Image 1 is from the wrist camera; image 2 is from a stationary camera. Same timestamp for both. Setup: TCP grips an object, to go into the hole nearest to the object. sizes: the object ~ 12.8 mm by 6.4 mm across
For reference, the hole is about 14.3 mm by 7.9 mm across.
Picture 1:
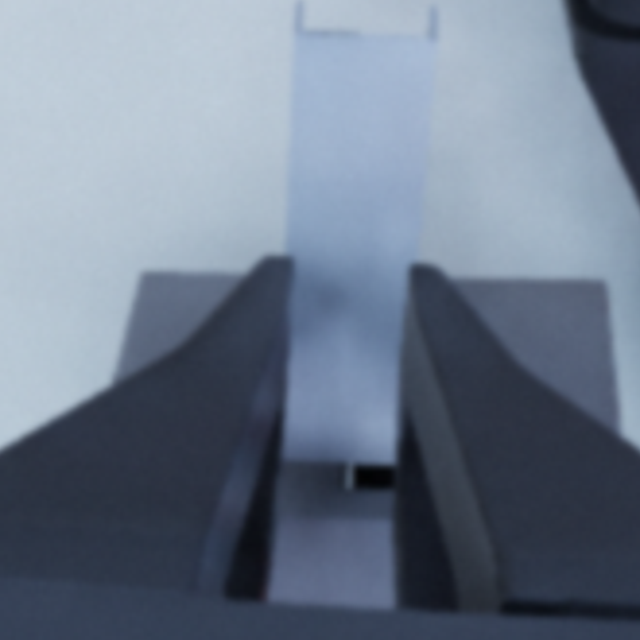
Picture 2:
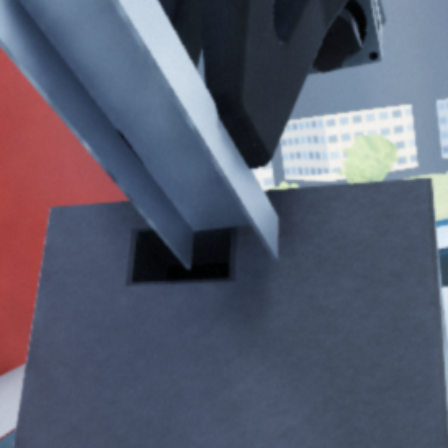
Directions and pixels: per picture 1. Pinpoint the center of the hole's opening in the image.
(416, 466)
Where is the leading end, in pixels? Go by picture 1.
(338, 442)
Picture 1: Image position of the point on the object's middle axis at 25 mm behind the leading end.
(351, 251)
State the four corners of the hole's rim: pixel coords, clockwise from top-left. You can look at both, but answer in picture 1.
(351, 441), (484, 444), (484, 490), (347, 487)
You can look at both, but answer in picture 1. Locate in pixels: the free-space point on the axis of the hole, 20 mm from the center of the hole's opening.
(419, 308)
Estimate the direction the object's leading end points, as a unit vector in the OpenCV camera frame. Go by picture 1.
[-0.03, 0.83, 0.56]
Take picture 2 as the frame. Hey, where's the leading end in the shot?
(232, 243)
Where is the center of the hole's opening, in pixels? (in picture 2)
(181, 254)
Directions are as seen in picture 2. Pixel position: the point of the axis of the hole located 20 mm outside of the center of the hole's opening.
(130, 192)
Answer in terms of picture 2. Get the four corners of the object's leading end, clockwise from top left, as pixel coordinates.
(190, 228), (278, 217), (277, 259), (187, 269)
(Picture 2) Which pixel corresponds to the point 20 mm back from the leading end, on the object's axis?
(178, 165)
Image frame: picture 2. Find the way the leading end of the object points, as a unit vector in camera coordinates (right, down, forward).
[0.34, 0.48, 0.81]
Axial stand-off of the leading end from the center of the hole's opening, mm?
3 mm
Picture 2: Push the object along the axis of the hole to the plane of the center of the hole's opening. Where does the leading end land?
(237, 251)
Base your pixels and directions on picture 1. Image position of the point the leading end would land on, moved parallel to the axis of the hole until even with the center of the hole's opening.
(338, 463)
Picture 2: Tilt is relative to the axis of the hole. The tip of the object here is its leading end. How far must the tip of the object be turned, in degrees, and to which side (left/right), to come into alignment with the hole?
3.4 degrees, left
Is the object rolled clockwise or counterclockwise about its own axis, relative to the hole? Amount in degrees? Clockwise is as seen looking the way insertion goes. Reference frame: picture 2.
1.4° counterclockwise
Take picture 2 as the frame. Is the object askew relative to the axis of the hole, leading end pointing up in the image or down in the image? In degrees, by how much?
4.8° down
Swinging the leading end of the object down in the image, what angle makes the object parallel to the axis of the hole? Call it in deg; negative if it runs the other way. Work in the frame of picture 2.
-4.8
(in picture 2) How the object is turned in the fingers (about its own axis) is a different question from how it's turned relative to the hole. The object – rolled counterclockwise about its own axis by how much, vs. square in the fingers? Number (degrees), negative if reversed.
-0.1
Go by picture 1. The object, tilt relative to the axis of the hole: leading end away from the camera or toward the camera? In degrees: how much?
4.7° away
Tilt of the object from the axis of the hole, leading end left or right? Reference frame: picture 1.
Left
